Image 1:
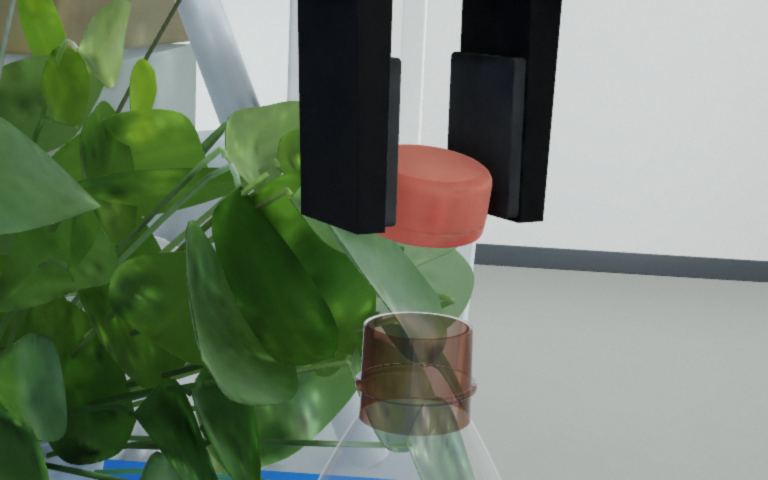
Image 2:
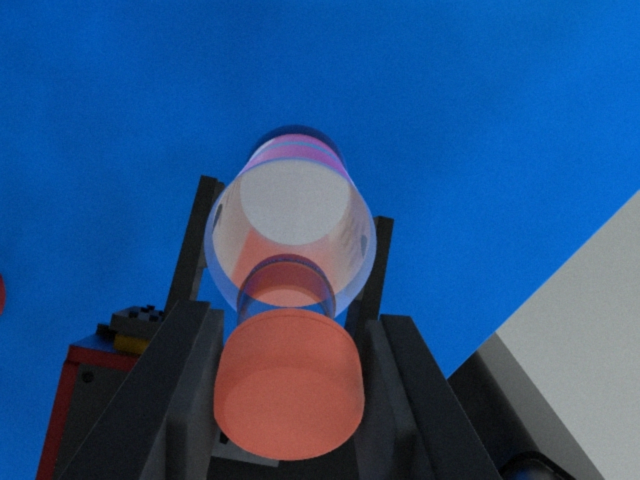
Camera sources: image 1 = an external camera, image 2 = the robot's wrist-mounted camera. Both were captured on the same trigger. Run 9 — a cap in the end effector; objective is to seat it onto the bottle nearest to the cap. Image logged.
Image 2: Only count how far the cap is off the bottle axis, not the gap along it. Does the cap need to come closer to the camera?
No.

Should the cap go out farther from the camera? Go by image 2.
Yes

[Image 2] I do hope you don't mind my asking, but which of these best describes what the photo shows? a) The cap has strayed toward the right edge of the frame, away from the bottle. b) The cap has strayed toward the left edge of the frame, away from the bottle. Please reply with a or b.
a

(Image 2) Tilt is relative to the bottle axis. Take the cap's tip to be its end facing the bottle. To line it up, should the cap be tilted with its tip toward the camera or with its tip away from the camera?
Tilt it 11° with its tip away from the camera.

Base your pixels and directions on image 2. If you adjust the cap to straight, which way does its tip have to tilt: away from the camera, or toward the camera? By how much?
Away from the camera, 11 degrees
